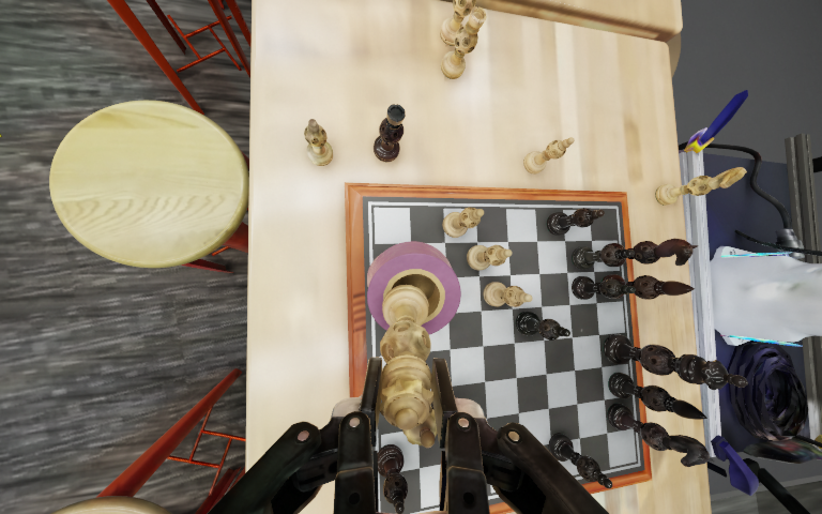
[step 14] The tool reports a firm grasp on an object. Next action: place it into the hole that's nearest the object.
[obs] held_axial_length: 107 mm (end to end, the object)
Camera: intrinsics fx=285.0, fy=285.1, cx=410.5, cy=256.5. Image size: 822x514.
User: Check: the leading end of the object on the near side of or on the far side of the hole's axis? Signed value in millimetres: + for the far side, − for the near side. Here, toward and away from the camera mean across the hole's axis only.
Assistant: 4.2

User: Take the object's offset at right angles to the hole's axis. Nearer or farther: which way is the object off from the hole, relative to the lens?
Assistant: Farther

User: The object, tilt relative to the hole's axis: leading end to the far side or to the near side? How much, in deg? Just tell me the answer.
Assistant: 1° to the far side
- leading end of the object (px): (405, 305)
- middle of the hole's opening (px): (414, 298)
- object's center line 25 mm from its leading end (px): (406, 322)
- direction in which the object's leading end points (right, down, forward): [-0.05, -0.32, 0.95]
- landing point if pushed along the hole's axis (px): (405, 304)
